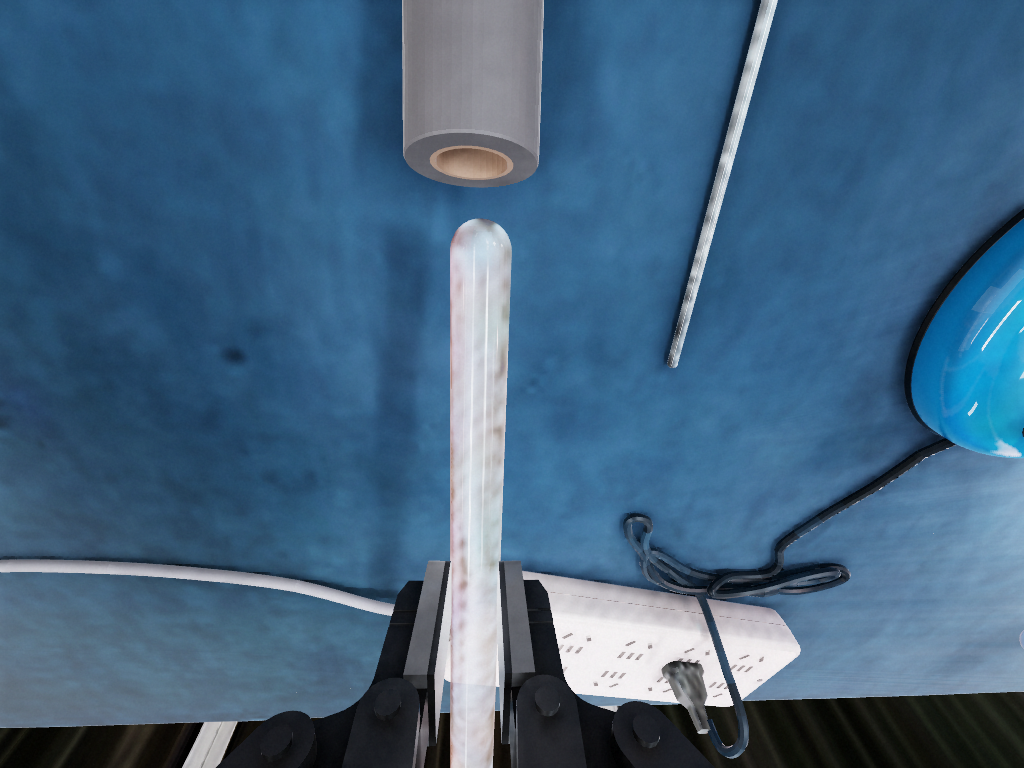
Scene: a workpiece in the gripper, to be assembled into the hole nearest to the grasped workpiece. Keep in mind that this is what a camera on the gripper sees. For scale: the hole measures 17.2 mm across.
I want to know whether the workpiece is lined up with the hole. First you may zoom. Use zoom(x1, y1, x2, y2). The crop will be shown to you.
zoom(230, 30, 620, 420)
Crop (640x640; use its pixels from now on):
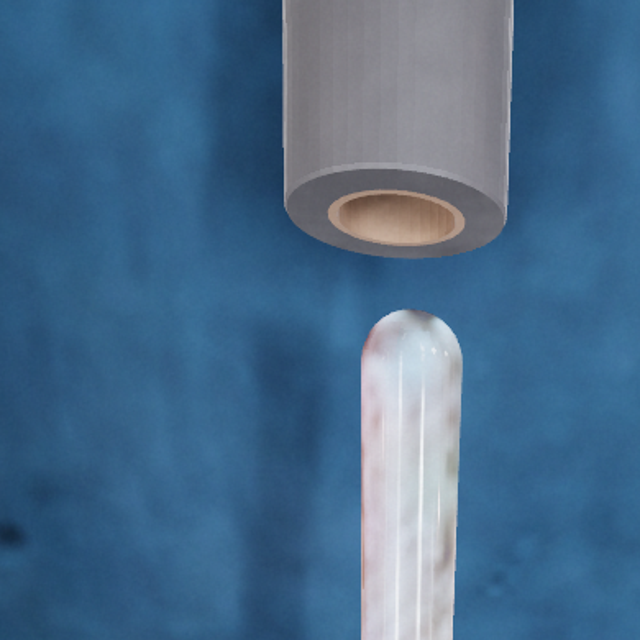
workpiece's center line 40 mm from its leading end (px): (408, 571)
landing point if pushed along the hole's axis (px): (414, 221)
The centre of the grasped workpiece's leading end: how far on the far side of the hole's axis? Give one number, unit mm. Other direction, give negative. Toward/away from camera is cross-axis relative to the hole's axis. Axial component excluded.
0.1
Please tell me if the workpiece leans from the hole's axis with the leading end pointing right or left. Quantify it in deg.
0°
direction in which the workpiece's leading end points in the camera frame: [0.04, -0.96, -0.26]
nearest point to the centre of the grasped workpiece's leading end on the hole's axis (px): (395, 308)
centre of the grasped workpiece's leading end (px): (413, 309)
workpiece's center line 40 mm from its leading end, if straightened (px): (408, 578)
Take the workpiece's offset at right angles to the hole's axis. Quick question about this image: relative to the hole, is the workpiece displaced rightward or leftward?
It's displaced rightward.
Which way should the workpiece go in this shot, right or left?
It should go left.
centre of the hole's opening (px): (397, 220)
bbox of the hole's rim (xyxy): [336, 194, 455, 242]
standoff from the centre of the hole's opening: 12.3 mm
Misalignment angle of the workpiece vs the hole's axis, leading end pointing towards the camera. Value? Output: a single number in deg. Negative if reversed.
9
